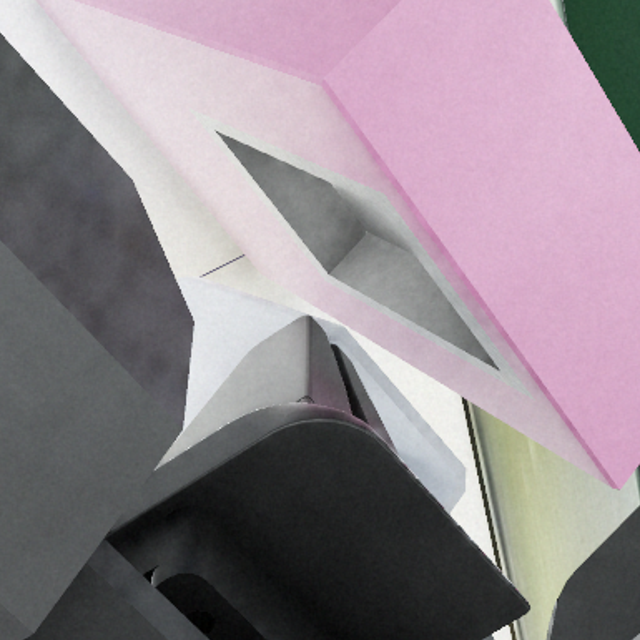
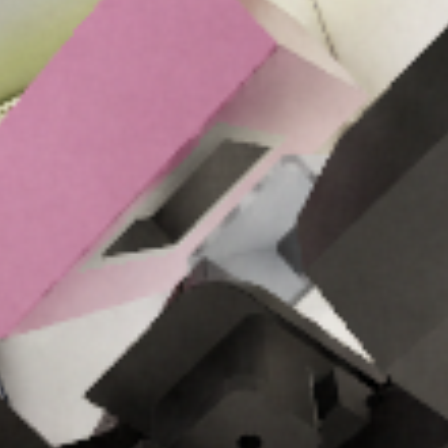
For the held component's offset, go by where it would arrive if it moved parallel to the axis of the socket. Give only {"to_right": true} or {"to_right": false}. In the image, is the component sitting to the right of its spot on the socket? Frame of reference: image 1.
{"to_right": true}

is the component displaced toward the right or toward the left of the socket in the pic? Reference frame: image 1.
toward the right

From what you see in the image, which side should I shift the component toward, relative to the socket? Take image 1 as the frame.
The left

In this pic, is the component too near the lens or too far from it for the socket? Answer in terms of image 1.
Too far

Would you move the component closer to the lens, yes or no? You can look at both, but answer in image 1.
Yes

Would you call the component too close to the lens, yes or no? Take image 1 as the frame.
No

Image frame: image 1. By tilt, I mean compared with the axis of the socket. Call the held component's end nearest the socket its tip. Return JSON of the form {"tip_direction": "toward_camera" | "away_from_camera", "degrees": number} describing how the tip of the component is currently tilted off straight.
{"tip_direction": "away_from_camera", "degrees": 4.1}

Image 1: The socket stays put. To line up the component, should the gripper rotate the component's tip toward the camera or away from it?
Rotate the tip 4.1° toward the camera.

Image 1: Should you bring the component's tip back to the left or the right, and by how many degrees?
The right, 2.6°

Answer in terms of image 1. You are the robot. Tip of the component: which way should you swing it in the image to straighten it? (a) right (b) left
a

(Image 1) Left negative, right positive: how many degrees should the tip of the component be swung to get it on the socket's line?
2.6°
